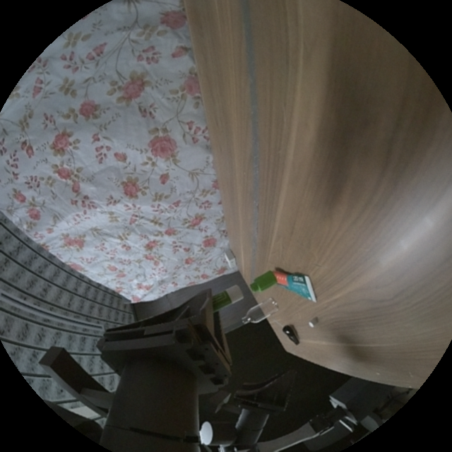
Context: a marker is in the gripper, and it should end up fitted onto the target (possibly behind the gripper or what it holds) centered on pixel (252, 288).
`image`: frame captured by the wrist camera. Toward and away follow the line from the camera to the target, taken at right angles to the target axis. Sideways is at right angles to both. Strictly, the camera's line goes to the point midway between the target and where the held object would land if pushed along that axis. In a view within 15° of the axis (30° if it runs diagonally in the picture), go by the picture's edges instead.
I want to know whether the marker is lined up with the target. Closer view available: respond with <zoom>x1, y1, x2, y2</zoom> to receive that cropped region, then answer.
<zoom>180, 240, 280, 340</zoom>
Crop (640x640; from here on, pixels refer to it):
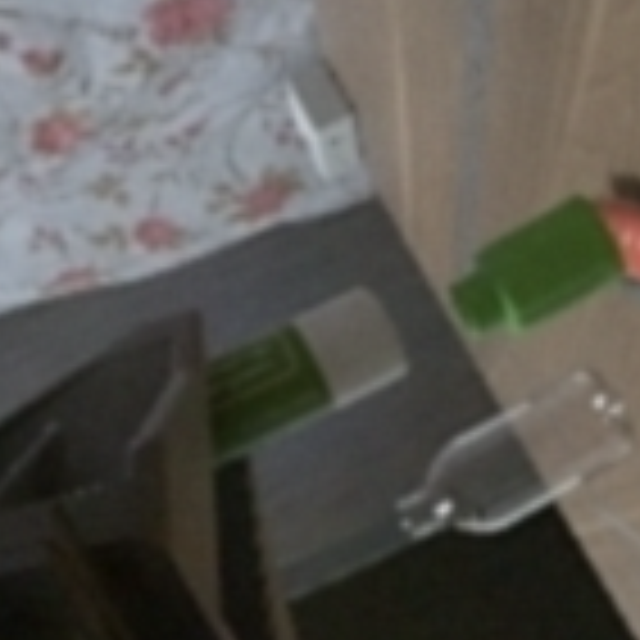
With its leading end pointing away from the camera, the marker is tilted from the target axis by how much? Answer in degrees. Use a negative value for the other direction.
+6
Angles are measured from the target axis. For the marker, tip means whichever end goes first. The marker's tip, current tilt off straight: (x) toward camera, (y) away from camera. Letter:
y
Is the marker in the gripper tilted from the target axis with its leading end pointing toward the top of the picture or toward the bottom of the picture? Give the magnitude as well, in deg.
0 degrees
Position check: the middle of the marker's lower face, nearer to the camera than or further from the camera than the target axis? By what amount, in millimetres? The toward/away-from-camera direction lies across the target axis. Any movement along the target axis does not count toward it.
Hard to tell from this view: probably between 1.0 mm nearer and 21.0 mm further. I'd look again from closer, or from another side.
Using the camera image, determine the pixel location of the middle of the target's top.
(462, 313)
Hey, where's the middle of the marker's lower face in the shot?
(384, 329)
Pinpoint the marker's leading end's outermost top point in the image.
(361, 286)
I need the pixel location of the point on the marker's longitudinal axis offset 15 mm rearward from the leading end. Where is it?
(306, 368)
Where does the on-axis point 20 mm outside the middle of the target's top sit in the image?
(356, 368)
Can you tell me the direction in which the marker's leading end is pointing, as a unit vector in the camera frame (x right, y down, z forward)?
[0.89, -0.36, 0.27]
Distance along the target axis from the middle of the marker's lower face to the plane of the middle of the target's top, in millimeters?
12.4 mm
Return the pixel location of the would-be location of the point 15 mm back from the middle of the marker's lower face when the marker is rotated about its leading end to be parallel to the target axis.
(306, 368)
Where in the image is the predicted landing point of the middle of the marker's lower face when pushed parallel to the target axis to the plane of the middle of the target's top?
(447, 296)
